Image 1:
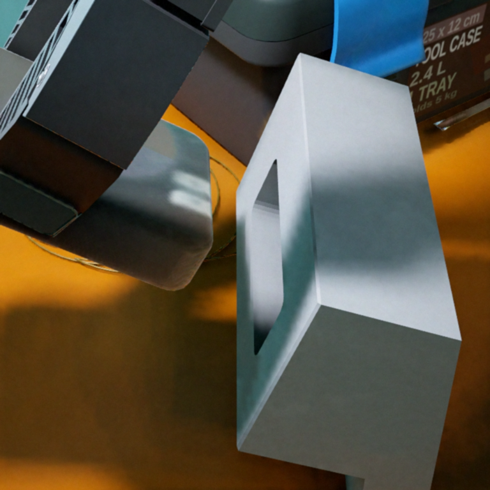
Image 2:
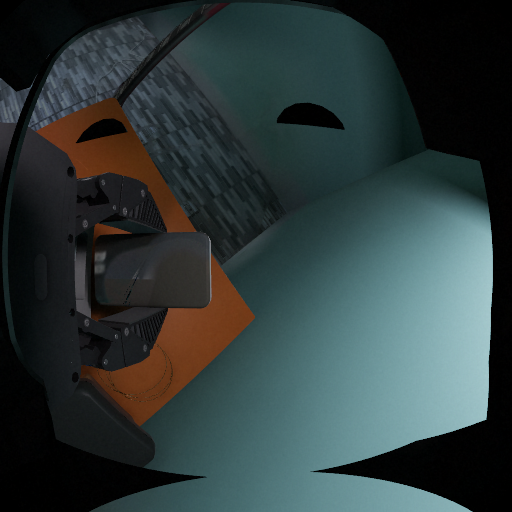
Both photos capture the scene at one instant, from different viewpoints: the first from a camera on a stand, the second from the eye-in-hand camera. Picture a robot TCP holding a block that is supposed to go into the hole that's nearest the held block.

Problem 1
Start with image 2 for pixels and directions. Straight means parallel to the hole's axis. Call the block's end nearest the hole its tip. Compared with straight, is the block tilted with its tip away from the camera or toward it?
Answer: It's tilted with its tip away from the camera.

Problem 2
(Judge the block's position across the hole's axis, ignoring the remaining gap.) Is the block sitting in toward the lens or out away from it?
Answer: in

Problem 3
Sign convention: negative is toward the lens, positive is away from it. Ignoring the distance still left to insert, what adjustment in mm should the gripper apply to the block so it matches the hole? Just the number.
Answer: 3.3

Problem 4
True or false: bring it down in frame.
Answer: False

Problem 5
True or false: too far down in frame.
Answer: True

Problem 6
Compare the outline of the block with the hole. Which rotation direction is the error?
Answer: Counterclockwise

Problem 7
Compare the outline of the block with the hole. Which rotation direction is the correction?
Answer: Clockwise
